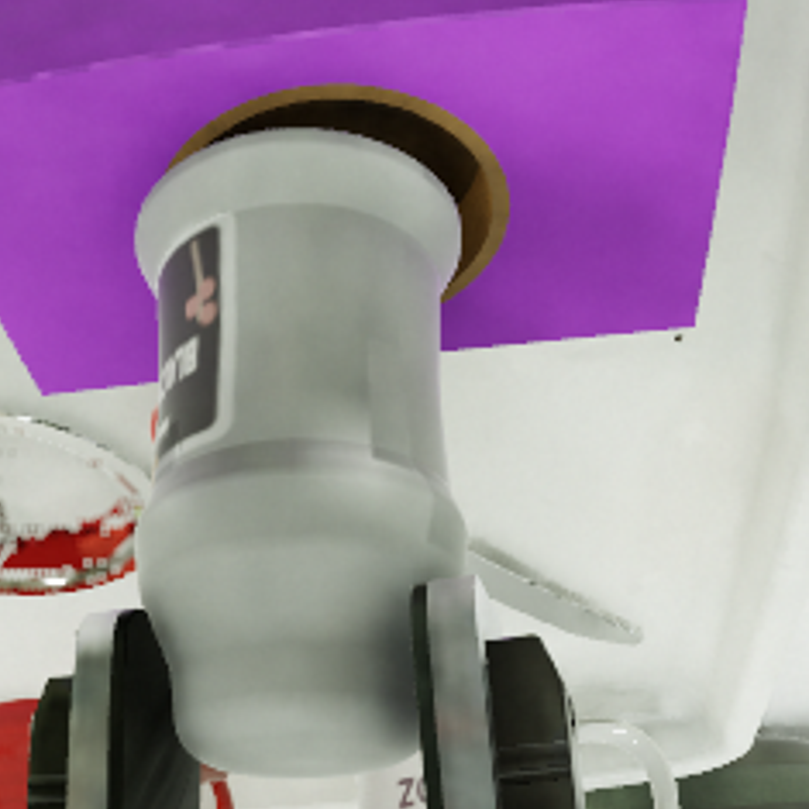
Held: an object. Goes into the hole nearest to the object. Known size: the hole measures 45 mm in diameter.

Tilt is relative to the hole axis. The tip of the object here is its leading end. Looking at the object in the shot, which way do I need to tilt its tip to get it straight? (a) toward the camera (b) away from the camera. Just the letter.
b
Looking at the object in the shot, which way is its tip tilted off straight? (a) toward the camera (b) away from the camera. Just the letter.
a
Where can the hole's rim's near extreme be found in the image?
(332, 98)
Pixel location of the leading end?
(298, 235)
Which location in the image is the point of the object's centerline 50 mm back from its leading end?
(301, 581)
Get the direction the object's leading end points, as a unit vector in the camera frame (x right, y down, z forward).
[-0.03, -0.88, 0.48]
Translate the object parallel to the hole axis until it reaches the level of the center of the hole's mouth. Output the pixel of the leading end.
(298, 210)
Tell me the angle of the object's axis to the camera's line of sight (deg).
52°
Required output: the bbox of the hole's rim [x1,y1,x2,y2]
[173, 99, 492, 321]
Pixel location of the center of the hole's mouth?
(333, 221)
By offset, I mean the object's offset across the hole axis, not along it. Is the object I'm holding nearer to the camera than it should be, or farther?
It's nearer than it should be.
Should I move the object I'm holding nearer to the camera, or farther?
I should move it farther.
